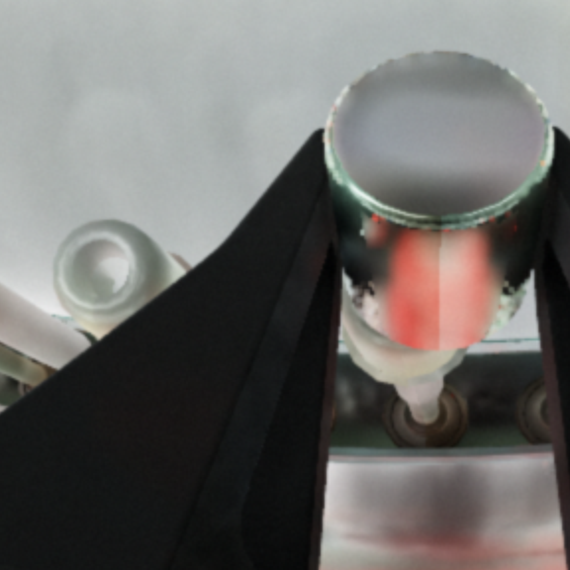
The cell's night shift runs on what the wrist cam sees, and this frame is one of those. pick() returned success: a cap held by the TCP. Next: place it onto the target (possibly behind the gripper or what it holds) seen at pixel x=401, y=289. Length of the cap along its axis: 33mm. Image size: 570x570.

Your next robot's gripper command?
Tilt the cap's rear end 14° toward the bottom of the picture, pivoting on its leading end. Move the cap 5.7 mm left. Then push it straight on.
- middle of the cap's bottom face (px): [437, 268]
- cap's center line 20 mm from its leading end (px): [438, 189]
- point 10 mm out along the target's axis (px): [398, 274]

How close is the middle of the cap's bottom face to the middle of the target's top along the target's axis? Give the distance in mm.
Unclear when looking along the axis: roughly 11 to 25 mm. A look from the side would settle it.
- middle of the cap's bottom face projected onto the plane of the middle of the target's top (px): [437, 293]
